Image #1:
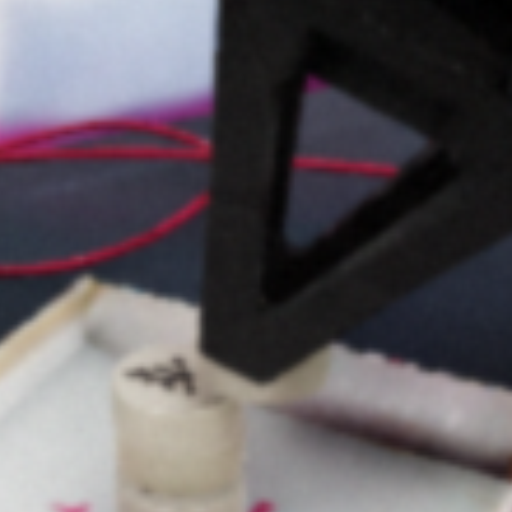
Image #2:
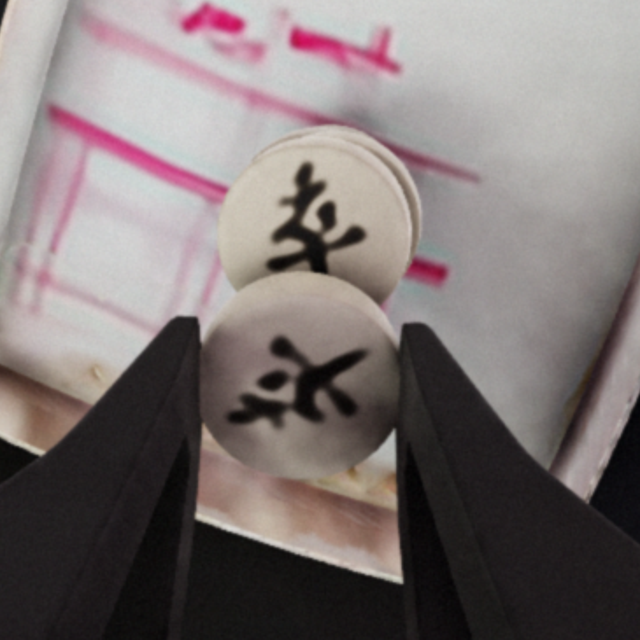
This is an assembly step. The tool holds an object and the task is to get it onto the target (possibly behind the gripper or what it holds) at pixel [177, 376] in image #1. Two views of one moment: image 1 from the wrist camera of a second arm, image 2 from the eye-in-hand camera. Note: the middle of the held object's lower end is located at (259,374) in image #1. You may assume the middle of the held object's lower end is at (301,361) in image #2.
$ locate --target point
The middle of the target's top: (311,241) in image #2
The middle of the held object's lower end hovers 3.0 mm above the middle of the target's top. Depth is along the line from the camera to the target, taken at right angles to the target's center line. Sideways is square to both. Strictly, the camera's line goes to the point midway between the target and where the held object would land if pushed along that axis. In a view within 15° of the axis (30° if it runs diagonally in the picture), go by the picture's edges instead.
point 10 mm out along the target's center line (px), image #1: (178,332)
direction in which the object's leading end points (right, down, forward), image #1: [-0.01, 0.90, 0.43]
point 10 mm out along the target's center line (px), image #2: (301,260)
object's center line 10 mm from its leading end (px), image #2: (299,391)
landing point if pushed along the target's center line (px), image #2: (303,353)
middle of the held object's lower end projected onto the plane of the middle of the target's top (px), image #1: (258,388)
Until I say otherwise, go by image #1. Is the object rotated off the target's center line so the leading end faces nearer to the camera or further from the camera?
nearer
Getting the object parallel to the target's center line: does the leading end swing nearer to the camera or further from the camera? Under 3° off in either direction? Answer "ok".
further
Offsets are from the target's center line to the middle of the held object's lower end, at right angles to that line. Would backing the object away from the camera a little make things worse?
No
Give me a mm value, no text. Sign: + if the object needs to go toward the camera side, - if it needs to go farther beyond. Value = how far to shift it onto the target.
-3.3
